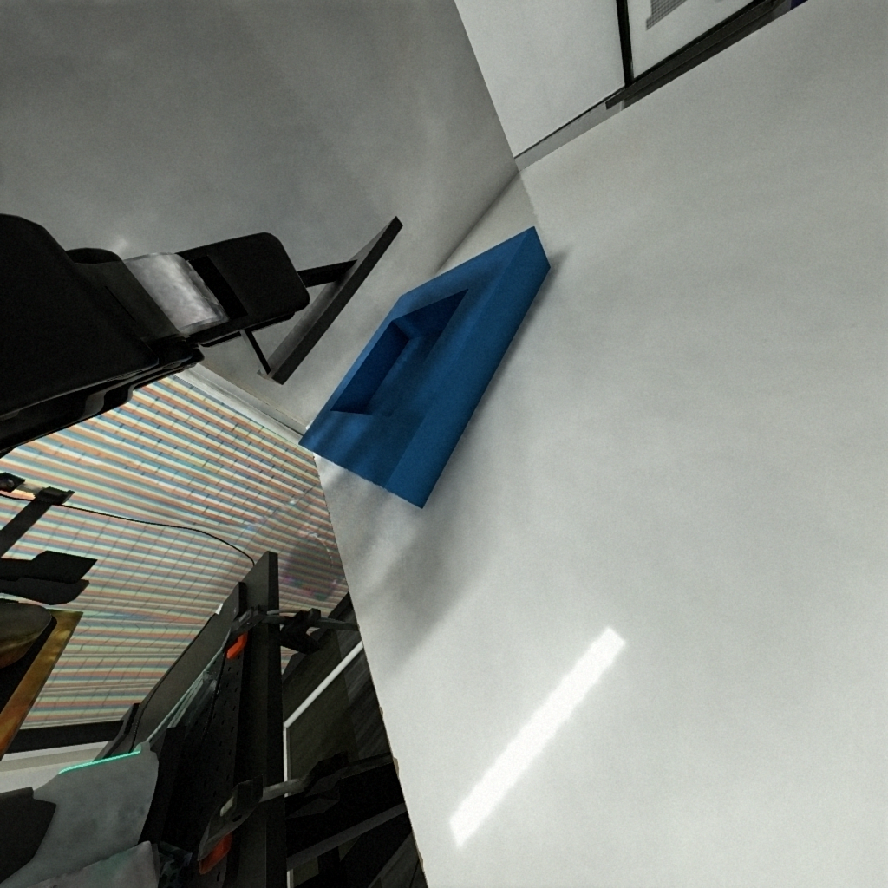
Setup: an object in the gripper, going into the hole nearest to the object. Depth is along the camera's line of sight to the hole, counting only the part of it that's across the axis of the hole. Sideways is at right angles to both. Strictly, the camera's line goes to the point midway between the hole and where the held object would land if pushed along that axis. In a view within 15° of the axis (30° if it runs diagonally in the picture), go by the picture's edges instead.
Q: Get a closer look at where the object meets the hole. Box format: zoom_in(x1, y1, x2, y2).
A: zoom_in(140, 190, 540, 590)
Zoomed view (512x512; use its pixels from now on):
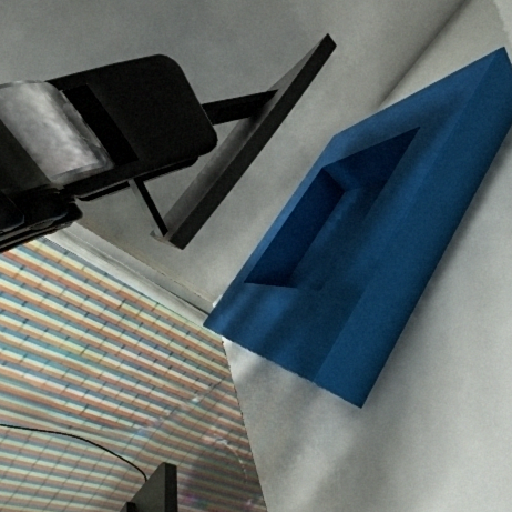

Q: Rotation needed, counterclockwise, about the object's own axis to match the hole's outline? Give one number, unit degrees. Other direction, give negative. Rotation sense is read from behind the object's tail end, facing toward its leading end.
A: 6

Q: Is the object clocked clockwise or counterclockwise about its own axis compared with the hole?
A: clockwise

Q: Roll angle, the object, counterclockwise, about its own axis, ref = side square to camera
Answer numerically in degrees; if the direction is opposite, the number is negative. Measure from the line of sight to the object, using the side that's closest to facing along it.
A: 16

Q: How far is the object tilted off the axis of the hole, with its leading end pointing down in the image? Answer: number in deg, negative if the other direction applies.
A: -1

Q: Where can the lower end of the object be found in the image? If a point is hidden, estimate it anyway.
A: (235, 162)

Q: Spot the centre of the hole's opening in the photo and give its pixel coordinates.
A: (321, 213)

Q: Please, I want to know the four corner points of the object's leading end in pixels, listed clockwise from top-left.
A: (262, 111), (341, 48), (187, 253), (161, 242)

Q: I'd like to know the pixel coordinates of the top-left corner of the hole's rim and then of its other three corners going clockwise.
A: (322, 167), (421, 125), (320, 290), (243, 282)

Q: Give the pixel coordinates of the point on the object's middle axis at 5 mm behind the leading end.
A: (221, 150)

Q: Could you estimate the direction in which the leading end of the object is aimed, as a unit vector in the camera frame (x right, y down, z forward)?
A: [0.61, 0.49, 0.62]

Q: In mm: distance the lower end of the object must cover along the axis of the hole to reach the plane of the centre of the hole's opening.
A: 33.2 mm

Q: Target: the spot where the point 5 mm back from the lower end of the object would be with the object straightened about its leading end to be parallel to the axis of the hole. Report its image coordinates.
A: (221, 150)

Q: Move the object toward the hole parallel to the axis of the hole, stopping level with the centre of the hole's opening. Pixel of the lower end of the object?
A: (310, 231)
